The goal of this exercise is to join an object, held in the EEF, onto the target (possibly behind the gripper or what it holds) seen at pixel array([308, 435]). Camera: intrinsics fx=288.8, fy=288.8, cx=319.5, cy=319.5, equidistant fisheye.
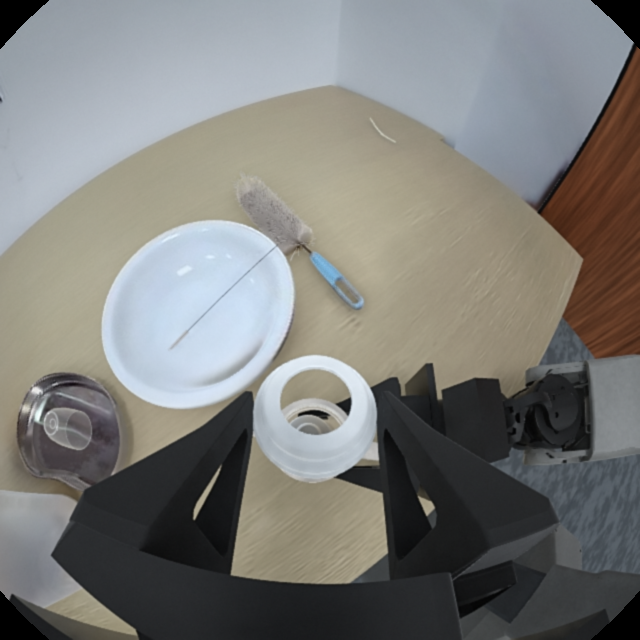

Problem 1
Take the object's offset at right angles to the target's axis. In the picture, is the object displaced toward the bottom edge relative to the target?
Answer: No
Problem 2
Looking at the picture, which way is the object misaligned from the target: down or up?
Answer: Up
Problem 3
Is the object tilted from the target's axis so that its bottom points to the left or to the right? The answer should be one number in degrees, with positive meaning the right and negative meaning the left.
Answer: 0.2
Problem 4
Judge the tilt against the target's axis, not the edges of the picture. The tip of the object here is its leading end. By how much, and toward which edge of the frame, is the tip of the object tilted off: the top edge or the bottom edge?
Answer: 8.5° toward the bottom edge
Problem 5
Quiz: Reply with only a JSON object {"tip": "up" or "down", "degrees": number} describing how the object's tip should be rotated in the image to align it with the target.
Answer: {"tip": "up", "degrees": 8.5}
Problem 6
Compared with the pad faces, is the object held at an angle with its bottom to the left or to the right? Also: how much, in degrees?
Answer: left, 0.1°
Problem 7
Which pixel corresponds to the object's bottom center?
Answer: (314, 417)
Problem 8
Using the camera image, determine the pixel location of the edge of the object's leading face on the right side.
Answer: (375, 416)
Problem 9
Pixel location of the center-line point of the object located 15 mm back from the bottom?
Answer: (315, 407)
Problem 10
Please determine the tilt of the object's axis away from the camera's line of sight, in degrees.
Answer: 15.4°
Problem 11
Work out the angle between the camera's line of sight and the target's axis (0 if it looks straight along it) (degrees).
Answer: 3.4°
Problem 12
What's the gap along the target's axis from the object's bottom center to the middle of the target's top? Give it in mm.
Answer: Unclear from nearly end-on: roughly 7 to 22 mm. A look from the side would help.
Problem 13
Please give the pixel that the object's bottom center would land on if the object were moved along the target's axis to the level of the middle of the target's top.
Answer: (314, 420)
